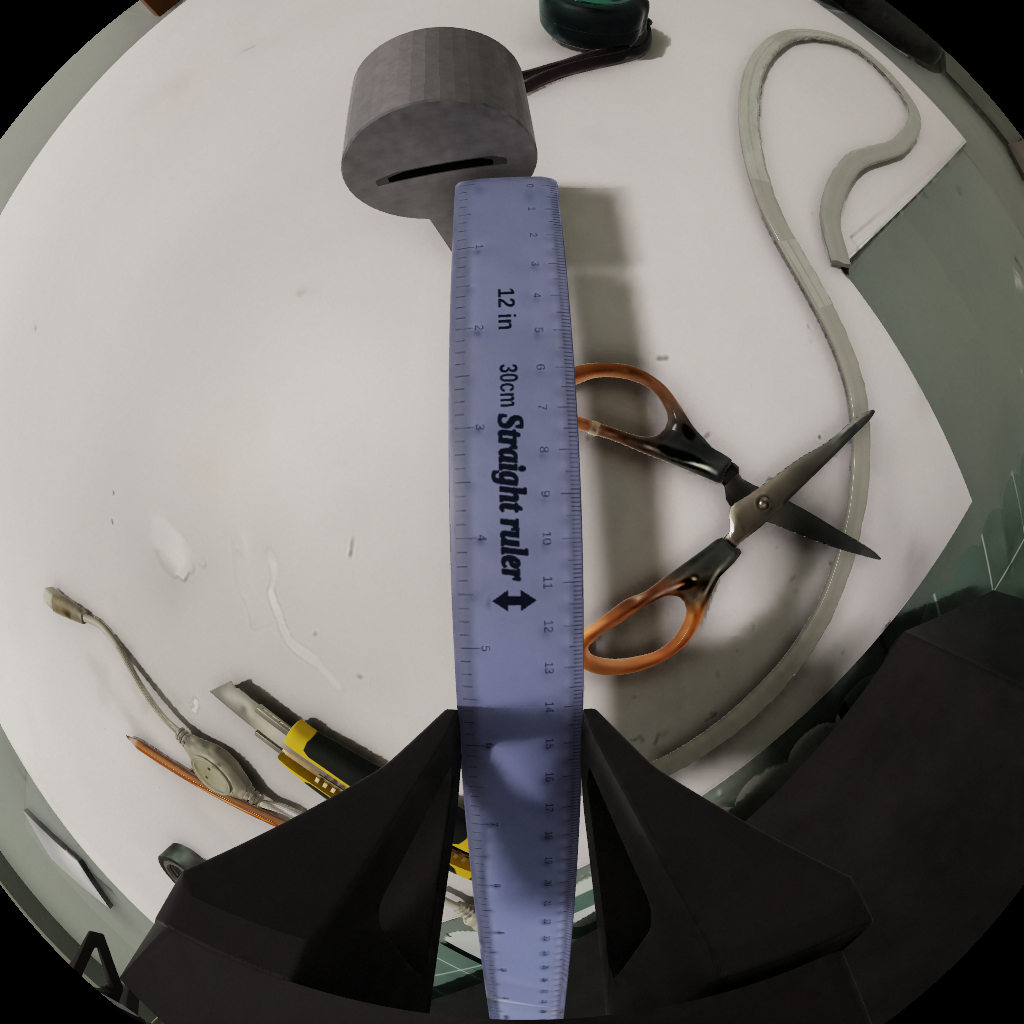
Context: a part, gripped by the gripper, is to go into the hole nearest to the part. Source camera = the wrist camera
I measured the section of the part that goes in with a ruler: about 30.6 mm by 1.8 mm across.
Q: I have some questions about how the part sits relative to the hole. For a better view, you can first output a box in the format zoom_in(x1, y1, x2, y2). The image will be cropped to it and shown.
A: zoom_in(310, 60, 730, 480)
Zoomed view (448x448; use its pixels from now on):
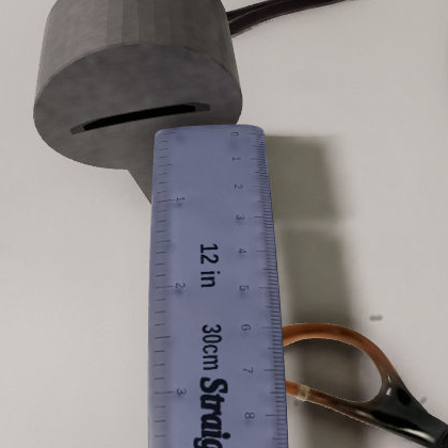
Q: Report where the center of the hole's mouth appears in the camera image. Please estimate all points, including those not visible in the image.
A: (138,115)
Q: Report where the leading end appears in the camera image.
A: (208,126)
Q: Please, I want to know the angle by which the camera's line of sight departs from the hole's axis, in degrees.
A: 48°
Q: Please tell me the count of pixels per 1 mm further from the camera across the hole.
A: 2.1
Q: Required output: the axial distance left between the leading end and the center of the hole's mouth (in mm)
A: 5.4 mm
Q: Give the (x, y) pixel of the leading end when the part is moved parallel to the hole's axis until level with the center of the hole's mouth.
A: (207,113)
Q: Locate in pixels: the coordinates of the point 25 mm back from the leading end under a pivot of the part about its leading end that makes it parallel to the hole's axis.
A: (217,194)
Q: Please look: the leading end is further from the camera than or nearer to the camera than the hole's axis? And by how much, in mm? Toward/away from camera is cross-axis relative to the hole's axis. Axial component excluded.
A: Further, 1.7 mm
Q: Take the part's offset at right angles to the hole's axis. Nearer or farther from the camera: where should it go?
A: nearer
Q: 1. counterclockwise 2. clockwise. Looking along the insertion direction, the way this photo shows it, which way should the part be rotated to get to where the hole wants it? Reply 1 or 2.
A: 1
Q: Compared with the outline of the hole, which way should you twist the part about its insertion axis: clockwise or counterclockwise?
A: Twist it counterclockwise.
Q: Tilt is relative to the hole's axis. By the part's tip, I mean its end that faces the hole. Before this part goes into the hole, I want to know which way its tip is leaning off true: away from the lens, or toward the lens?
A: Away from the lens
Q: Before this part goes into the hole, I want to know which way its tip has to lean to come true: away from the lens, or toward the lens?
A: Toward the lens
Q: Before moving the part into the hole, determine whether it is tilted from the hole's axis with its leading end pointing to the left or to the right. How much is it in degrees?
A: Right, 4°
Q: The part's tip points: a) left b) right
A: b
